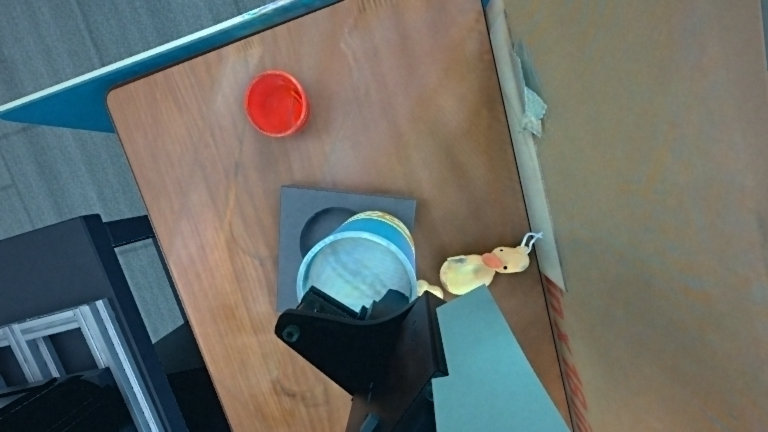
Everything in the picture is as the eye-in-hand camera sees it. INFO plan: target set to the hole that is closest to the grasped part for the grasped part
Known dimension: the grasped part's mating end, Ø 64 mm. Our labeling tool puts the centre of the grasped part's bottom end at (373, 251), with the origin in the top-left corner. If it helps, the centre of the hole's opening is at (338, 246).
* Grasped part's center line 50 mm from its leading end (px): (364, 273)
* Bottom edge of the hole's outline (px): (339, 283)
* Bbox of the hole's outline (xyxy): [299, 206, 377, 283]
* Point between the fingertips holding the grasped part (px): (403, 311)
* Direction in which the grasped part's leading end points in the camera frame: [0.09, -0.16, 0.98]
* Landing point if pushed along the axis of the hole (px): (374, 249)
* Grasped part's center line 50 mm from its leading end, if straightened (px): (363, 273)

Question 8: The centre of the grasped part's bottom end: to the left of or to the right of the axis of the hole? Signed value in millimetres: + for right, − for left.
30

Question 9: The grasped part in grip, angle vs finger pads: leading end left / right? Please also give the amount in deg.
0°

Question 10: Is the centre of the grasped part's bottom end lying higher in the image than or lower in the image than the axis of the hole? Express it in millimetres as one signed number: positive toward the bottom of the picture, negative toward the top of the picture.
2

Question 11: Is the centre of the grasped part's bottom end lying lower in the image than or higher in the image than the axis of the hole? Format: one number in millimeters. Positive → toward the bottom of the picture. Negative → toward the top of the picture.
2
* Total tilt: 0°
